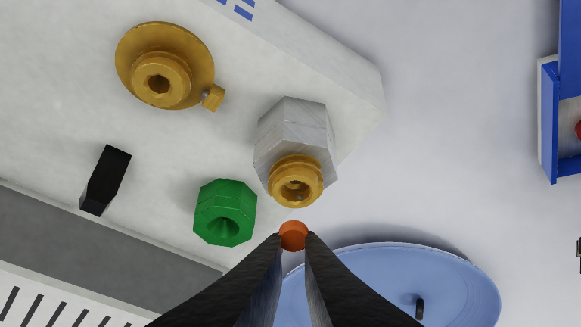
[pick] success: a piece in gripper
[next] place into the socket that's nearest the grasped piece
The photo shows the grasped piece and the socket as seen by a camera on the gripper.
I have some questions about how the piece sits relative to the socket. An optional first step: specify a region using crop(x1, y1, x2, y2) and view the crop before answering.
crop(240, 180, 360, 300)
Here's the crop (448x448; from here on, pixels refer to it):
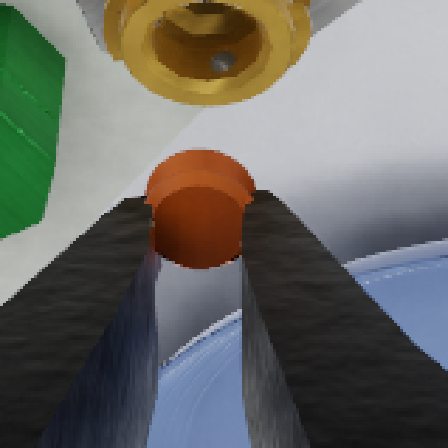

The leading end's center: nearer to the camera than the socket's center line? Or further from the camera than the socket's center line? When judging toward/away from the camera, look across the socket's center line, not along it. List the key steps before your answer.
Leading end at (201, 191), socket at (206, 47)
Gap along the axis ≈ 19.5 mm
Pushed straight in, it lands at (204, 59)
Its miss has a component of 12.1 px further from the camera
Scale that way ≈ 6.19 px/mm
Offset = 12.1 / 6.19 = 2.0 mm
Answer: Further

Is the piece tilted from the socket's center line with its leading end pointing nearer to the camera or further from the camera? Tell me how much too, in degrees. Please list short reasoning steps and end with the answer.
If it were straight, the piece would be seen about 50° from end-on
It's seen about 32° from end-on
Its tail end leans 50 - 32 = 18° nearer to the camera, so its leading end points further from the camera
Answer: Further, 18 deg

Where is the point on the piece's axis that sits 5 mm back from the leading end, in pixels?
(199, 217)

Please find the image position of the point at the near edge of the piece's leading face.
(202, 142)

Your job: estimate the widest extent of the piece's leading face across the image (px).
112 px

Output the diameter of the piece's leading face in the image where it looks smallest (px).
97 px

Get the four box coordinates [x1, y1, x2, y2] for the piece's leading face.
[145, 142, 257, 239]

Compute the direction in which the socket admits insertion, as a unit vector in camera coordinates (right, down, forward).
[0.02, -0.67, 0.74]

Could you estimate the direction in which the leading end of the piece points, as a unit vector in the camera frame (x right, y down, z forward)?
[0.04, -0.40, 0.92]

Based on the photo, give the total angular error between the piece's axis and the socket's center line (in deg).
18 deg
